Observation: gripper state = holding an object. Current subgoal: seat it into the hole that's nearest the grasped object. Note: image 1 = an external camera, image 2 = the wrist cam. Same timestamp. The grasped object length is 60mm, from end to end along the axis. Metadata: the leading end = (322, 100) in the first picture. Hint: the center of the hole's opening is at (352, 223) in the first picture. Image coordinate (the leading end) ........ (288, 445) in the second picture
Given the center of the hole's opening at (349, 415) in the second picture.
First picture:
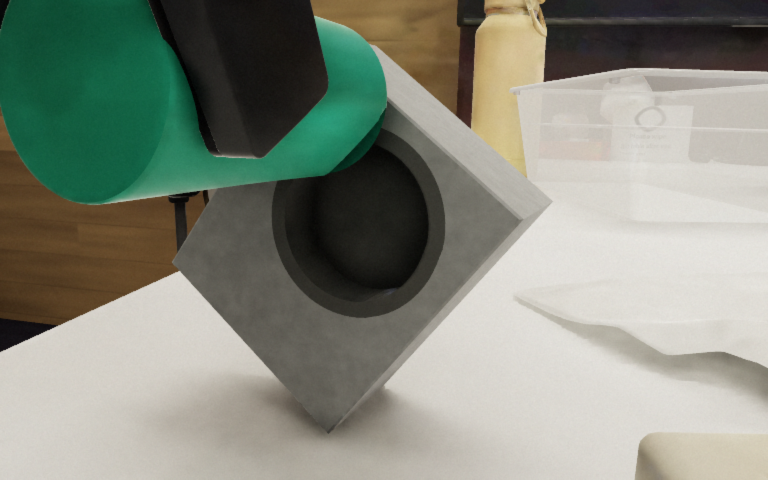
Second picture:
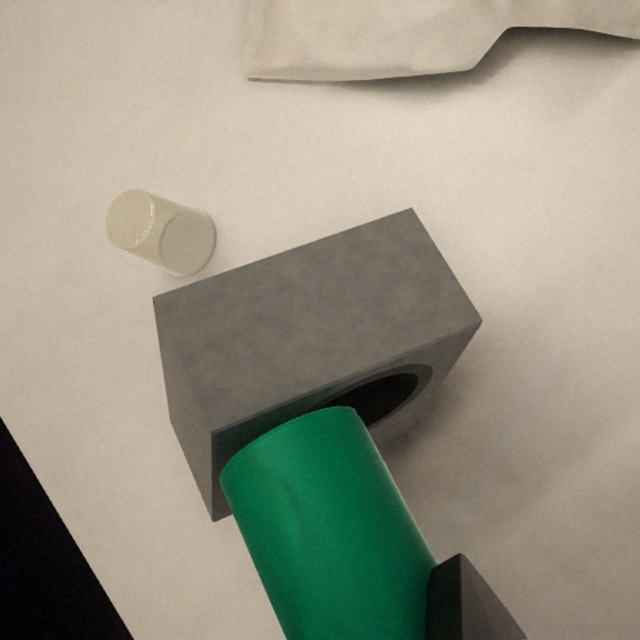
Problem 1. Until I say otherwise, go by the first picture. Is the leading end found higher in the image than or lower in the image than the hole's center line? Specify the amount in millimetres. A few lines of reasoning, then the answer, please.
Leading end at (322, 100), hole at (352, 223)
Gap along the axis ≈ 5.5 mm
Pushed straight in, it lands at (335, 101)
Its miss has a component of 122.6 px up in the image
Scale that way ≈ 4.54 px/mm
Offset = 122.6 / 4.54 = 27.0 mm
So: 27.0 mm higher
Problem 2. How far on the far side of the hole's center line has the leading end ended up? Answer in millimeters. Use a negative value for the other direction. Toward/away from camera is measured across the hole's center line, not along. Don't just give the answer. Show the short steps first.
The first picture: leading end at (322, 100), hole at (352, 223)
The second picture: leading end at (288, 445), hole at (349, 415)
Let g be the gap along the axis, d the offset away from the first picture's camera, and s the offset downward in the first picture
s ≈ -27.0 mm
In the first picture it looks -1.4 mm out along the axis: 0.5 g + 0.85 d + 0.17 s = -1.4
In the second picture it looks -0.5 mm out along the axis: 0.97 g + 0.12 d + 0.22 s = -0.5
Solving: g = 5.5 mm, d = 0.5 mm
So: 0.5
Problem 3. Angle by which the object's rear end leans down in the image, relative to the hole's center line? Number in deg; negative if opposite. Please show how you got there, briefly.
Leading end at (322, 100)
50 mm back along its center line: (137, 82)
If it were straight, that would be at (134, 89)
The difference has a component of 6.1 px up in the image
At about 7.43 px/mm, that's 6.1 / 7.43 = 0.8 mm
Its rear end leans asin(0.8 / 50) = 1° that way, so its leading end points down in the image
So: -1
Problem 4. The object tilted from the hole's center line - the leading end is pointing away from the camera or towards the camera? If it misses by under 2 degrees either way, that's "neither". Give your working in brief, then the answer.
Leading end at (322, 100)
50 mm back along its center line: (137, 82)
If it were straight, that would be at (134, 89)
The difference has a component of 3.7 px towards the camera
At about 5.27 px/mm, that's 3.7 / 5.27 = 0.7 mm
Its rear end leans asin(0.7 / 50) = 1° that way, so its leading end points away from the camera
So: neither
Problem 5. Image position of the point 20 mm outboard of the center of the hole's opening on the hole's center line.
(303, 237)
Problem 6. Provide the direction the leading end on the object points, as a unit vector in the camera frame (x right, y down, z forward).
[0.42, -0.15, 0.89]
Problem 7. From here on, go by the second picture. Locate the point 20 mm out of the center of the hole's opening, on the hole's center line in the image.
(390, 494)
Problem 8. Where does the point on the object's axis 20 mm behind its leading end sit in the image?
(333, 537)
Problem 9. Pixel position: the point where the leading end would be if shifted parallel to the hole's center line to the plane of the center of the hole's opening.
(277, 421)
